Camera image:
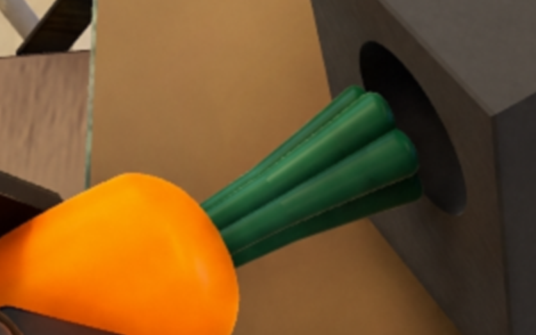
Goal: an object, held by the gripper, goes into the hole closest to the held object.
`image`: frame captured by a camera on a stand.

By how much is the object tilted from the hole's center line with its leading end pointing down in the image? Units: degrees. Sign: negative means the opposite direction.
-1
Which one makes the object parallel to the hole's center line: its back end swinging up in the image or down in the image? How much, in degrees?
1° up
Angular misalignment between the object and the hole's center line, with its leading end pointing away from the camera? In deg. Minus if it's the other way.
+1
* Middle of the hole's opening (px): (411, 129)
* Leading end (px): (394, 137)
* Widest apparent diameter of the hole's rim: 197 px
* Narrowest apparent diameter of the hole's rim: 57 px
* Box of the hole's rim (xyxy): [359, 41, 466, 215]
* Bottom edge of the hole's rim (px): (458, 215)
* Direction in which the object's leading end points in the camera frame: [0.85, -0.47, 0.24]
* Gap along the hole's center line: 2.3 mm
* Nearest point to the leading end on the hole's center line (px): (398, 136)
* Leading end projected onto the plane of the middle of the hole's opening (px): (407, 130)
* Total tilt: 1°
